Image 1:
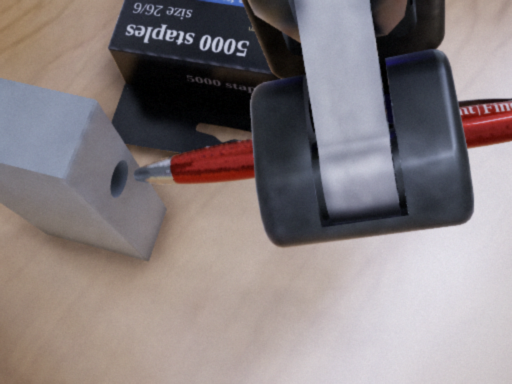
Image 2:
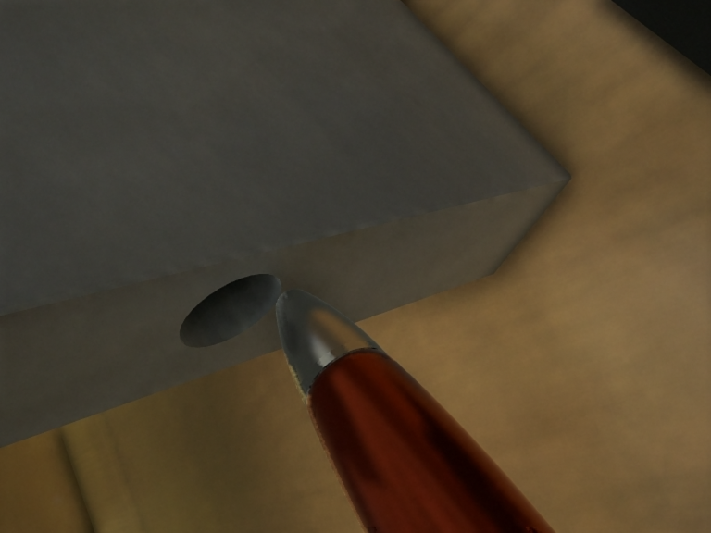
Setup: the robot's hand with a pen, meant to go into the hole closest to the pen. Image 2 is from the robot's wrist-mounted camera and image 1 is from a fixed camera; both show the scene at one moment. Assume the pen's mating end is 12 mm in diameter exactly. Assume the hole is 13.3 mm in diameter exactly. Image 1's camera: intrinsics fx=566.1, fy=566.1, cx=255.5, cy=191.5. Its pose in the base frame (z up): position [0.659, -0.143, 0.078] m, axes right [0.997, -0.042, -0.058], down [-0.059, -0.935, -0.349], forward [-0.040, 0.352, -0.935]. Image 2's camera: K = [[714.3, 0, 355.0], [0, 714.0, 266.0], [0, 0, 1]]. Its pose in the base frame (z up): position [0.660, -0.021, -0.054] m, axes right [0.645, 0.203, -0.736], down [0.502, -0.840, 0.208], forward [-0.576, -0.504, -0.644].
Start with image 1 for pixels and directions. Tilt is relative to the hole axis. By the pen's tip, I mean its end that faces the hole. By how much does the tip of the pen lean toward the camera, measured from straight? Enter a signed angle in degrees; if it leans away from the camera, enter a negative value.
-7°
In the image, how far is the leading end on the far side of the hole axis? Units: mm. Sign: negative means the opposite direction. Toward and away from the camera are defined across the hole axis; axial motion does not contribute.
5.8
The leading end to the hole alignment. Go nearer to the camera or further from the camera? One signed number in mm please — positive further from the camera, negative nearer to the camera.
-5.8
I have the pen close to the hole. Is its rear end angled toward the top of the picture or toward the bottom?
Top
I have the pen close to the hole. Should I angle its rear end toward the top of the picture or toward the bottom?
Bottom
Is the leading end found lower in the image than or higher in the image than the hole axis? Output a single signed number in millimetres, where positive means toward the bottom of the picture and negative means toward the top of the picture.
-2.4
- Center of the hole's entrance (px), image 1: (119, 178)
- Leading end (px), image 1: (135, 175)
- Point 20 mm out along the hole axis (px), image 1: (175, 192)
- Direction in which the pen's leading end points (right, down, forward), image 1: [-0.96, 0.13, 0.24]
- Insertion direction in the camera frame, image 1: [-0.96, -0.23, 0.15]
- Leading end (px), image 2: (290, 300)
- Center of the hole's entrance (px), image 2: (232, 311)
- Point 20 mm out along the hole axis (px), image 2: (323, 456)
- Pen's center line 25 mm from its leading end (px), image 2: (402, 458)
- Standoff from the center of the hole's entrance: 3.0 mm
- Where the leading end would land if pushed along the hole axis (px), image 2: (276, 280)
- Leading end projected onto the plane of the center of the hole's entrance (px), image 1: (127, 173)
